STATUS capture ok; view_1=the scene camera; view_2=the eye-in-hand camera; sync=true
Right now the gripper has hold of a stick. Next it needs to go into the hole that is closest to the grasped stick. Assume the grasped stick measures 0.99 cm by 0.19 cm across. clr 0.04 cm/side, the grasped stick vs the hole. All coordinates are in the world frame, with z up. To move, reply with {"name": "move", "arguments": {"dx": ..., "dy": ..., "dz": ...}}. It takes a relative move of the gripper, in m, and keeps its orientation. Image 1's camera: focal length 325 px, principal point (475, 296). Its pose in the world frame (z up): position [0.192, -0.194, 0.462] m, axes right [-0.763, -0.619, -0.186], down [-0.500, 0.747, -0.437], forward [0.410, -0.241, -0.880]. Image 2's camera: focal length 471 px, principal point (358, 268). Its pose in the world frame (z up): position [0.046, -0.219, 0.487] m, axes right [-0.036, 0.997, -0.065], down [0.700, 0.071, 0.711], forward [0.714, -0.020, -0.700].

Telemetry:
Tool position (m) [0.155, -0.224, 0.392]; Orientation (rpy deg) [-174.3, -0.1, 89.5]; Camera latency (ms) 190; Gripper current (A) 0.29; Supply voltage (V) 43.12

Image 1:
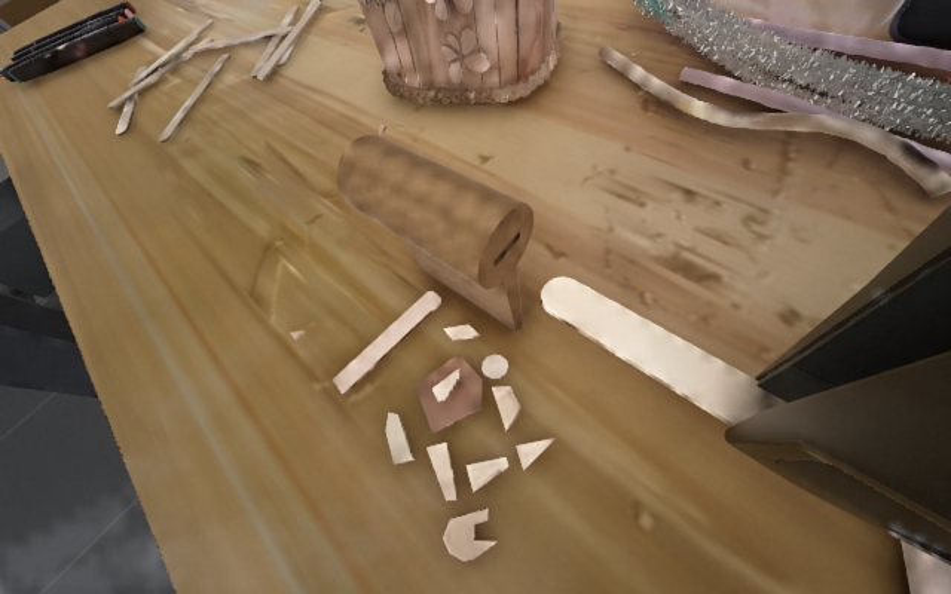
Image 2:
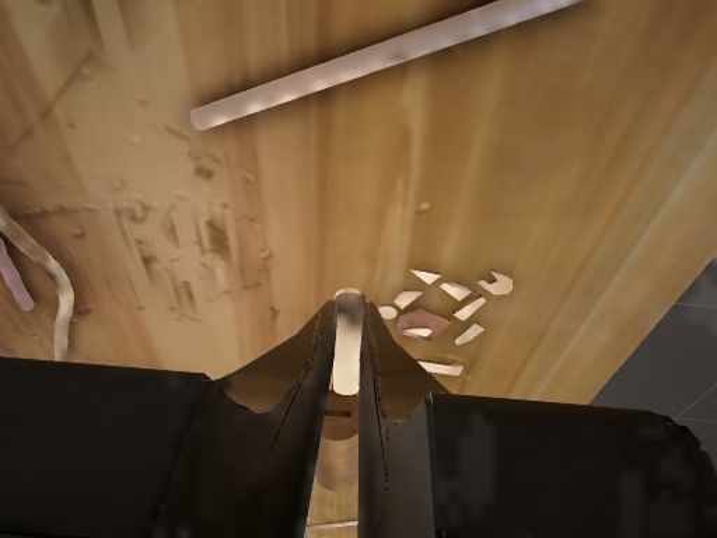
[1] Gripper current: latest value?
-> 0.29 A

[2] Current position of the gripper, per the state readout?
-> [0.155, -0.224, 0.392]

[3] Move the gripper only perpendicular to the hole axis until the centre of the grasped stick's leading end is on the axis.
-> {"name": "move", "arguments": {"dx": 0.000, "dy": -0.003, "dz": 0.002}}
